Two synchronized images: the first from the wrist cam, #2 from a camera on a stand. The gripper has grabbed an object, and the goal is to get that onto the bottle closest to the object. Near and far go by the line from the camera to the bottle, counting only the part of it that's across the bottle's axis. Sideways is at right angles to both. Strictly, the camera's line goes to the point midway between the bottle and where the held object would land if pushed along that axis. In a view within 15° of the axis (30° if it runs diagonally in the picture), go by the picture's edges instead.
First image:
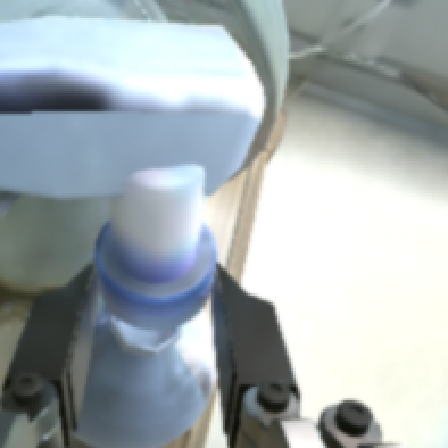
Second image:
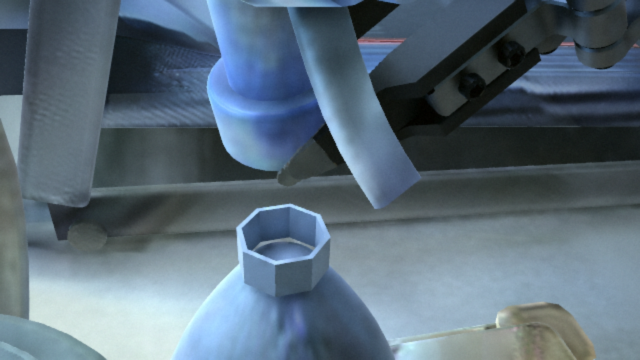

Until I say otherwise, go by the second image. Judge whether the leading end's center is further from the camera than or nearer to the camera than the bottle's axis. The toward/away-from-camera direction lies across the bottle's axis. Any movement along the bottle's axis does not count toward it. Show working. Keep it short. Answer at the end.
The second image: leading end at (286, 124), bottle at (283, 232)
The first image: leading end at (155, 279), bottle at (149, 314)
Let g be the gap along the axis, d the offset away from the second image's camera, and s the offset to the right in the second image
s ≈ 0.9 mm
In the second image it looks 26.4 mm out along the axis: 0.77 g + 0.64 d = 26.4
In the first image it looks -2.6 mm across the axis (right is positive): 1.0 d - 0.02 s = -2.6
Solving: g = 36.4 mm, d = -2.6 mm
=> Nearer
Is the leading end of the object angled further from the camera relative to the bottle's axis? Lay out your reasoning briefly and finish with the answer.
If it were straight, the object would be seen about 61° from end-on
It's seen about 50° from end-on
Its back end leans 61 - 50 = 11° nearer to the camera, so its leading end points further from the camera
=> Yes
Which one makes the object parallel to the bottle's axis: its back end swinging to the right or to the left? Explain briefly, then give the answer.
Leading end at (286, 124)
30 mm back along its center line: (265, 14)
If it were straight, that would be at (286, 1)
The difference has a component of 20.8 px to the left
At about 4.74 px/mm, that's 20.8 / 4.74 = 4.4 mm
Its back end leans asin(4.4 / 30) = 8° that way, so its leading end points to the right
=> Right
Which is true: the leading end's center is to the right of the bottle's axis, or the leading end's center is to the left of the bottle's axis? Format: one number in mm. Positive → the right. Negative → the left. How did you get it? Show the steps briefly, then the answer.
Leading end at (286, 124), bottle at (283, 232)
Gap along the axis ≈ 36.6 mm
Pushed straight on, it lands at (286, 238)
Its miss has a component of 3.1 px to the right
Scale that way ≈ 3.54 px/mm
Offset = 3.1 / 3.54 = 0.9 mm
=> +0.9
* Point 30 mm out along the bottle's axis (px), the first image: (161, 288)
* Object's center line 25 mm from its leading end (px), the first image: (156, 226)
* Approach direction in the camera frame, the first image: [-0.13, 0.32, 0.94]
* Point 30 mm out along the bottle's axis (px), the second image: (283, 141)
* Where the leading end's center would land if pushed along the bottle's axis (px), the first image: (141, 313)
